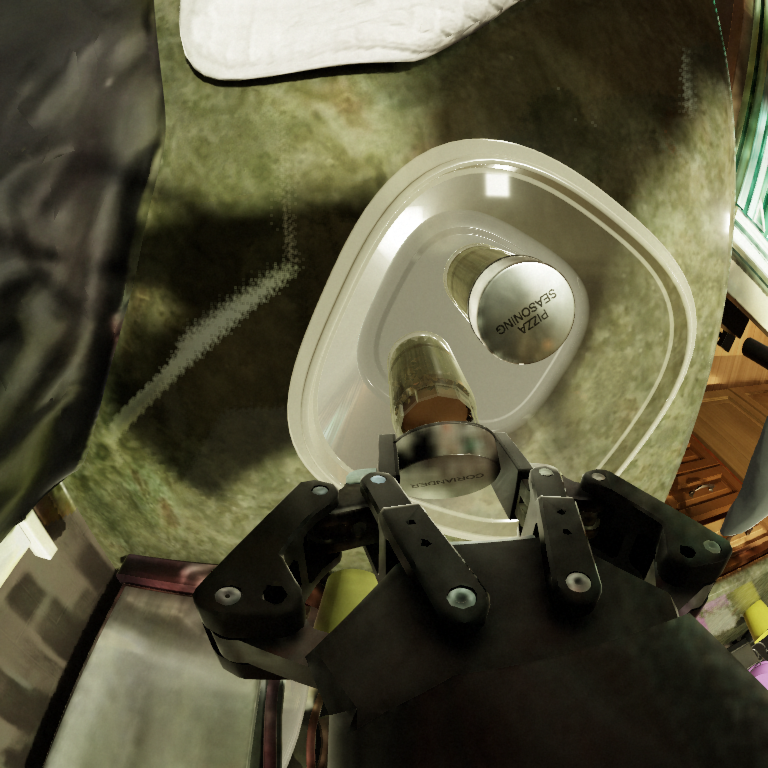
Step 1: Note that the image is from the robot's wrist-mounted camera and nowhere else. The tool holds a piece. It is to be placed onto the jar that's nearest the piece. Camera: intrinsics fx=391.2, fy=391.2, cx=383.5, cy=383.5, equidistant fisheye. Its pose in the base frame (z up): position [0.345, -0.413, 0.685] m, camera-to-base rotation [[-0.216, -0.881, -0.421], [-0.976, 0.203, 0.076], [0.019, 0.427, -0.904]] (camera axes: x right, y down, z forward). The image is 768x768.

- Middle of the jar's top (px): (438, 431)
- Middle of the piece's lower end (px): (443, 448)
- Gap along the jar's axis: 13.4 mm
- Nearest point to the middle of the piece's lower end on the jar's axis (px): (443, 448)

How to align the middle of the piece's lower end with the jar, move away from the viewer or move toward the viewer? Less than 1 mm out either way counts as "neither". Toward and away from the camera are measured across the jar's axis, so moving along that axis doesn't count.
neither

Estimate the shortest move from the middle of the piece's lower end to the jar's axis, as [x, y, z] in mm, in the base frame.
[0.1, 0.0, 0.0]

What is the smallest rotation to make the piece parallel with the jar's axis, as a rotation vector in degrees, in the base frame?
[6, 26, 0]

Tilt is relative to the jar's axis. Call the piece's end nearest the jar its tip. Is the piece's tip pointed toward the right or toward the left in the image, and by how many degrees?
Toward the right, 7°

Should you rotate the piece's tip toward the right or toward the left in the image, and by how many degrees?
Toward the left, 7°

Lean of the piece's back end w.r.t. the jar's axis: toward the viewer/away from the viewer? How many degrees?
Away, 26°

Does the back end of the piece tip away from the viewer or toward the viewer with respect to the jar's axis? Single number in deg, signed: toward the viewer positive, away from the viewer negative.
-26

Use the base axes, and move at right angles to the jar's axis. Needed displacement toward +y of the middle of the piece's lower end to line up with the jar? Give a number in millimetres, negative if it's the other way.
0.0
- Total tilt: 27°
